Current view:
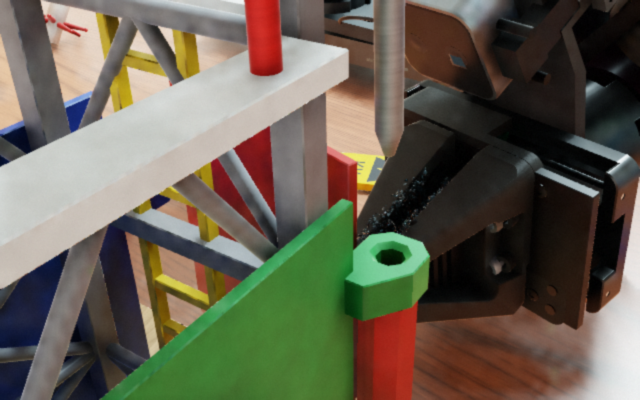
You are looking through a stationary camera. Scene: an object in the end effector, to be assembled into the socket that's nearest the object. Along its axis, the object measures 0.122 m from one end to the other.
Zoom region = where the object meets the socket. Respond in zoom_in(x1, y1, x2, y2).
zoom_in(230, 0, 590, 360)
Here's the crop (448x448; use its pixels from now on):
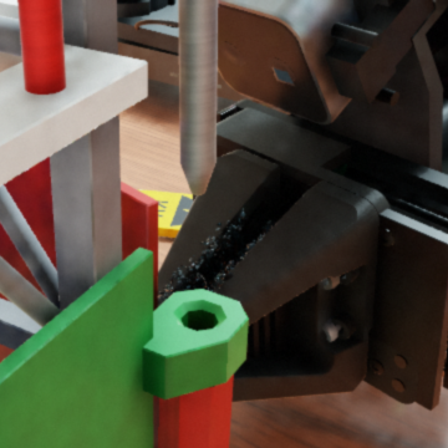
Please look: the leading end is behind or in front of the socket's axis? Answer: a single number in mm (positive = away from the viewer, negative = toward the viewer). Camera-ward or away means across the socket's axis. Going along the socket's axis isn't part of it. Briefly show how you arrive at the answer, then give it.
Leading end at (198, 193), socket at (199, 315)
Gap along the axis ≈ 24.7 mm
Pushed straight in, it lands at (194, 311)
Its miss has a component of 3.9 px away from the viewer
Scale that way ≈ 3.15 px/mm
Offset = 3.9 / 3.15 = 1.2 mm
=> +1.2
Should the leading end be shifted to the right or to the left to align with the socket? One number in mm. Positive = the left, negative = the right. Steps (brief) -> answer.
Leading end at (198, 193), socket at (199, 315)
Gap along the axis ≈ 24.7 mm
Pushed straight in, it lands at (194, 311)
Its miss has a component of 5.4 px to the left
Scale that way ≈ 5.43 px/mm
Offset = 5.4 / 5.43 = 1.0 mm
=> -1.0
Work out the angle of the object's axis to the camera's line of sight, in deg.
62°
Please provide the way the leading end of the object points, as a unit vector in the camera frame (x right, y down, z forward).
[0.05, 0.85, 0.53]
